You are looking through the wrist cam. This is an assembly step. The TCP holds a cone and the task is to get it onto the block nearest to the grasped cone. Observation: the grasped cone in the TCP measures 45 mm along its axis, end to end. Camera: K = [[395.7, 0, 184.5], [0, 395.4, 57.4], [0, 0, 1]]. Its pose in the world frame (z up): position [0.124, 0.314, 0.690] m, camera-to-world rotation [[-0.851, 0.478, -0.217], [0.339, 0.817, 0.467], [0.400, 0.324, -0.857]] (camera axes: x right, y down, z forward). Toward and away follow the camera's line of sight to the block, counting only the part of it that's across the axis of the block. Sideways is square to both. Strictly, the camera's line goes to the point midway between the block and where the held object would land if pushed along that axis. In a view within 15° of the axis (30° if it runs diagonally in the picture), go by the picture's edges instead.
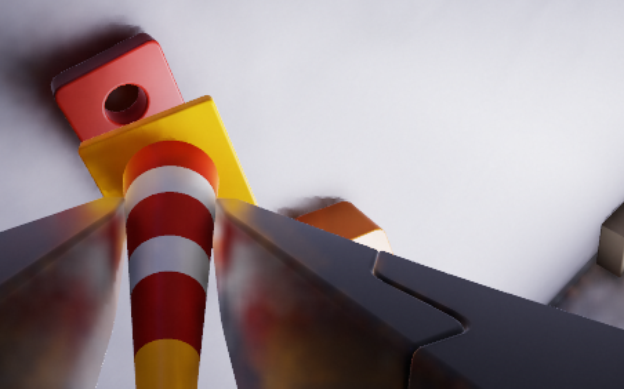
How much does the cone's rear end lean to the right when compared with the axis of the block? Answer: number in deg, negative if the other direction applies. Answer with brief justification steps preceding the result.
Leading end at (171, 174)
30 mm back along its center line: (168, 309)
If it were straight, that would be at (250, 297)
The difference has a component of 75.8 px to the left
At about 7.61 px/mm, that's 75.8 / 7.61 = 10.0 mm
Its rear end leans asin(10.0 / 30) = 19° that way, so its leading end points to the right
Answer: -19
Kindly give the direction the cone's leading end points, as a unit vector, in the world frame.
[-0.34, 0.17, -0.92]
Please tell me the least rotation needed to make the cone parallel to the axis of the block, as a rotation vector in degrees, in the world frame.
[-10, -20, 0]
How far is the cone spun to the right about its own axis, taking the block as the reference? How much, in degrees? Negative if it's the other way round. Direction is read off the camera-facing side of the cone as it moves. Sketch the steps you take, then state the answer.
Across its leading end, its midline runs from (109, 196) to (235, 151)
Matched to the block, that would run from (109, 196) to (235, 151)
So it's rolled about 0°
Answer: 0
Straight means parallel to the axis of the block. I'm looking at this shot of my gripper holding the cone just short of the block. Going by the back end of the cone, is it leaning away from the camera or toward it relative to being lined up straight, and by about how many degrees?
Toward the camera, 12°
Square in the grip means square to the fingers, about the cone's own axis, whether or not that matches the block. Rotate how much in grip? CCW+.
-24°
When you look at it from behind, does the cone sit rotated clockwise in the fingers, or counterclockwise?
counterclockwise
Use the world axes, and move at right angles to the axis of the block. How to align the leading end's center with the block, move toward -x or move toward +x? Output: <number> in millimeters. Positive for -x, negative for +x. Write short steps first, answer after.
Move to the right ≈ -0.7 mm, along [-1.00, -0.06, 0.00]
Move away from the viewer ≈ -0.2 mm, along [-0.06, 1.00, 0.00]
x: -0.7 × -1.0 + -0.2 × -0.06 = 0.7 mm
Answer: -0.7
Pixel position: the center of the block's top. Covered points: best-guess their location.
(143, 136)
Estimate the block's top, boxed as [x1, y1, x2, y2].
[49, 36, 215, 223]
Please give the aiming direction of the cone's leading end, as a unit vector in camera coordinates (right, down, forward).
[-0.02, -0.32, 0.95]
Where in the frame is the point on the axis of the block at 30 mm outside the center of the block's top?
(197, 222)
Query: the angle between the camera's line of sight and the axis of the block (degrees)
36°
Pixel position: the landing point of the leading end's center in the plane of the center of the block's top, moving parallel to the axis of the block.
(146, 135)
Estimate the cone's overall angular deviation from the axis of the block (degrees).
23°
